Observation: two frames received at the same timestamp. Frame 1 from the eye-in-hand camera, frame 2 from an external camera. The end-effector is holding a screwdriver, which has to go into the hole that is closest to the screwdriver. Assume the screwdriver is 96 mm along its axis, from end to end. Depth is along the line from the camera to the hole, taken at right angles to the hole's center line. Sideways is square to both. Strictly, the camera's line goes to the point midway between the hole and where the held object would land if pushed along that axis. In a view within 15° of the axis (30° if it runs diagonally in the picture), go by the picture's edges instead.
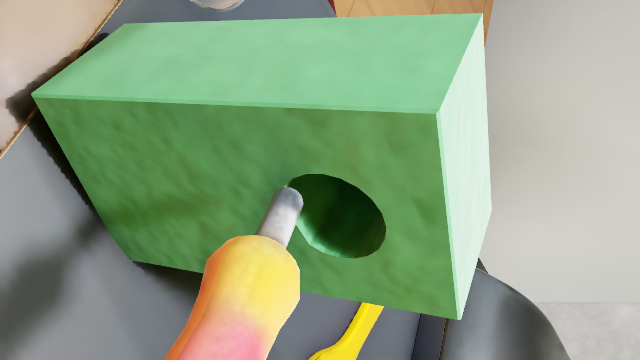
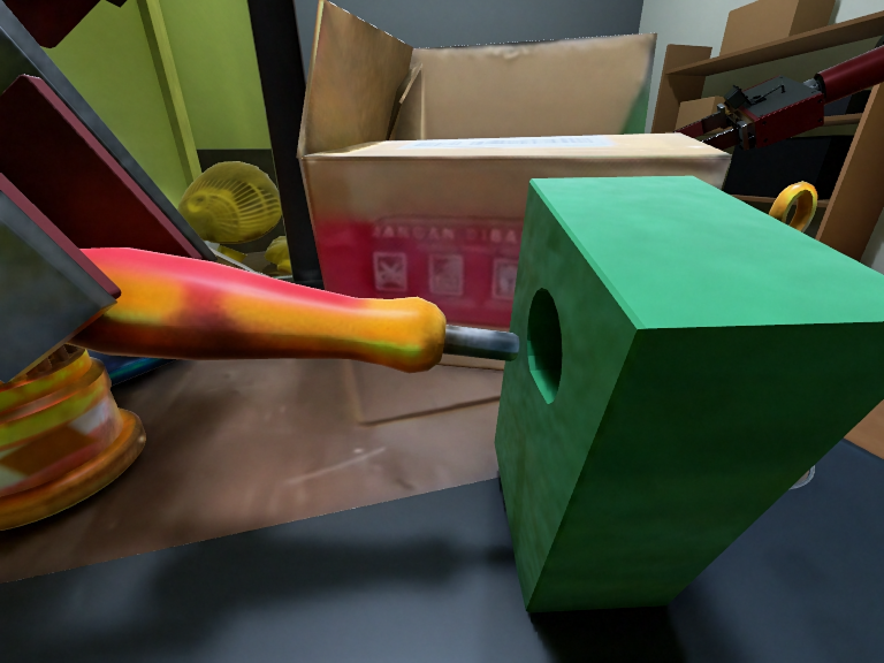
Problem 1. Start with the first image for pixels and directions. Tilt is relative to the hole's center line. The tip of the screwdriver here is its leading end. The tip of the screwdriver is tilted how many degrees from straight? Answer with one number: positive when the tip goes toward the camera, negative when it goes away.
-7°
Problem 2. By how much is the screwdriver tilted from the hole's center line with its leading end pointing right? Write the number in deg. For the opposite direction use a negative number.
-6
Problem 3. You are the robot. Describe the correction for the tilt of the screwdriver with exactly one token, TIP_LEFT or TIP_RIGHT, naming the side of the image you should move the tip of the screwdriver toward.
TIP_RIGHT
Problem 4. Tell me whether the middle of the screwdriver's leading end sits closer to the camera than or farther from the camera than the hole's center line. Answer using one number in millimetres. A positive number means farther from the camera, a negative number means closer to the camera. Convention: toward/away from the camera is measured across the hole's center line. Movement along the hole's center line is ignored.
-2
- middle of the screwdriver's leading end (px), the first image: (289, 197)
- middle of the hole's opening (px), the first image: (331, 218)
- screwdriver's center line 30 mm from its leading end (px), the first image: (236, 318)
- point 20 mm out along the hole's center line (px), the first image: (290, 293)
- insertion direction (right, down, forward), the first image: [0.38, -0.62, 0.68]
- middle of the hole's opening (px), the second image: (542, 346)
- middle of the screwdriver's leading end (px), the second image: (515, 347)
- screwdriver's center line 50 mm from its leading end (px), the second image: (280, 319)
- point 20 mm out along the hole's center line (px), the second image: (439, 349)
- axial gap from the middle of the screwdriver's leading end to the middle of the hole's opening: 3 mm
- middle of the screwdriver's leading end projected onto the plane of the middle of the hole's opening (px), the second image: (529, 347)
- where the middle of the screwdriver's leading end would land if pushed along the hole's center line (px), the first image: (295, 187)
